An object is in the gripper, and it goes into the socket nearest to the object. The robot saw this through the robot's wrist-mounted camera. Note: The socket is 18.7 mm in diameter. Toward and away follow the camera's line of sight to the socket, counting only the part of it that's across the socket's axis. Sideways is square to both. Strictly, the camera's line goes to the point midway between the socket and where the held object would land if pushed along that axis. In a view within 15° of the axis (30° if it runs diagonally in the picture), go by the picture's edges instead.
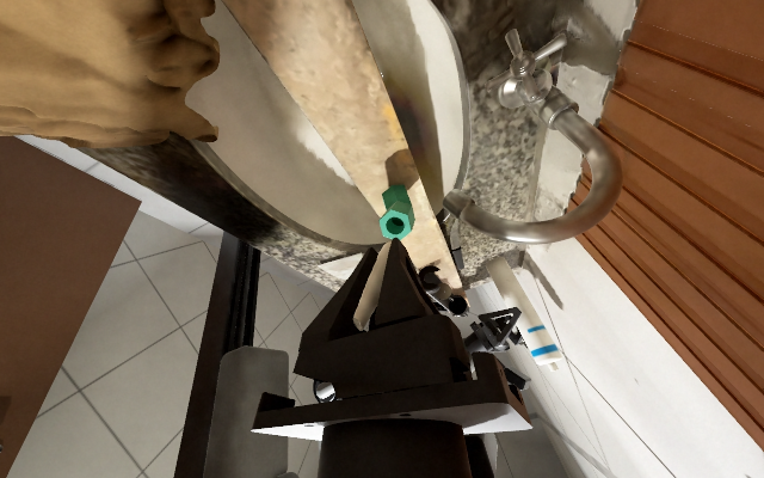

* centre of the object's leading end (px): (393, 252)
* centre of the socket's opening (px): (395, 225)
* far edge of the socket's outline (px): (391, 233)
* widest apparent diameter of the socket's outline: 19 px
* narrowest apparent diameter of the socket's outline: 17 px
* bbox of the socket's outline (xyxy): [385, 217, 404, 234]
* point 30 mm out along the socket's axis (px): (389, 236)
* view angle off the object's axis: 26 deg
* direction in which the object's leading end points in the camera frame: [0.23, -0.34, 0.91]
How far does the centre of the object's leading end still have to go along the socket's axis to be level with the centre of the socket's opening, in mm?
Unclear at this size: probably 59 to 85 mm. A closer look would settle it.
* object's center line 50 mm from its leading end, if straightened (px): (377, 289)
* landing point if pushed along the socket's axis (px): (405, 223)
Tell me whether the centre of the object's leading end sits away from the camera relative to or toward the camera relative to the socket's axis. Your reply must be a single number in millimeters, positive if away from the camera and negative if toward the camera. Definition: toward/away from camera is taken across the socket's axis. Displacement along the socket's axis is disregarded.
-6.6
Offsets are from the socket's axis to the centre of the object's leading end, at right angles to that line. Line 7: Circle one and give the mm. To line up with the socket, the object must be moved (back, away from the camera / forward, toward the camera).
Back, away from the camera, 6.6 mm
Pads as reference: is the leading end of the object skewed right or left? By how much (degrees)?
0 deg
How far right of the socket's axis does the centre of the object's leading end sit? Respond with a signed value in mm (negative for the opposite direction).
+8.3
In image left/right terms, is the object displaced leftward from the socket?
No
